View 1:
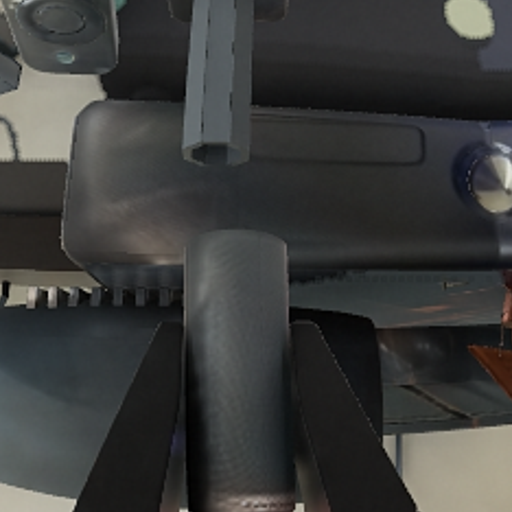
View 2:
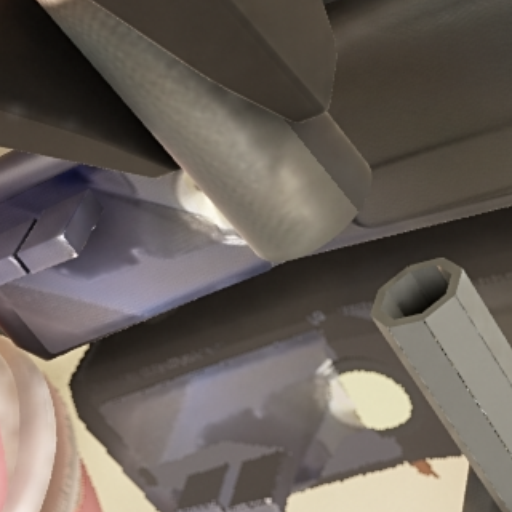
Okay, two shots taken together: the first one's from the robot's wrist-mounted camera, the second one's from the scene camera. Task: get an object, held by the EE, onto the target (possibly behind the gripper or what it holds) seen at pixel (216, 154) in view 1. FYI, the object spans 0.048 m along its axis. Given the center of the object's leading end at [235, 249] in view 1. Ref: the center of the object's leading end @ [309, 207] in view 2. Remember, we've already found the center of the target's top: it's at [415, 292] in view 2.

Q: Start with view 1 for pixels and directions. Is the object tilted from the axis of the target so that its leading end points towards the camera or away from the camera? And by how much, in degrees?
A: 8 degrees away

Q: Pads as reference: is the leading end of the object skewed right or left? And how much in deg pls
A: 0 degrees

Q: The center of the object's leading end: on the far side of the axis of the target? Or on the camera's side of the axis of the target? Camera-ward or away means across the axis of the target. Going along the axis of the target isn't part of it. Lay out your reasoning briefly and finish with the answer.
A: View 1: leading end at [235, 249], target at [216, 154]
View 2: leading end at [309, 207], target at [415, 292]
Let g be the gap along the axis, d the offset away from view 1's camera, and s the offset to the right in view 1
s ≈ 3.8 mm
In view 1 it looks 15.6 mm out along the axis: 0.93 g + 0.38 d - 0.01 s = 15.6
In view 2 it looks -5.1 mm across the axis (right is positive): 0.54 d - 0.84 s = -5.1
Solving: g = 18.3 mm, d = -3.5 mm
So: Camera's side

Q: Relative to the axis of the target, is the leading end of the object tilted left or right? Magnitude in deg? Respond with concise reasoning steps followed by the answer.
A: Leading end at [235, 249]
30 mm back along its center line: [239, 429]
If it were straight, that would be at [235, 430]
The difference has a component of 3.0 px right
At about 6.38 px/mm, that's 3.0 / 6.38 = 0.5 mm
Its back end leans asin(0.5 / 30) = 1° that way, so its leading end points left
So: 1 degree left
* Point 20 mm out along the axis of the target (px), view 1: [213, 262]
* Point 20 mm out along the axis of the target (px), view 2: [337, 171]
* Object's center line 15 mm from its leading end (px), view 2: [238, 120]
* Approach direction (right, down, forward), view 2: [0.55, 0.74, 0.39]
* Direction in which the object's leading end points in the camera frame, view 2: [0.61, 0.65, 0.46]
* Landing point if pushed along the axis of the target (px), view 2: [382, 316]
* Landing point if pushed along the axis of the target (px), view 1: [237, 147]

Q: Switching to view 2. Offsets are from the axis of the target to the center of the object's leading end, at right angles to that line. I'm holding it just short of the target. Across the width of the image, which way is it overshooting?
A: To the left.

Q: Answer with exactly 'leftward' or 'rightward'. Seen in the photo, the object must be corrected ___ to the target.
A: rightward

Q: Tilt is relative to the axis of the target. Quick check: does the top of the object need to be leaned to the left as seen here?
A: No.

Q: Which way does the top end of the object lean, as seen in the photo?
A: Left
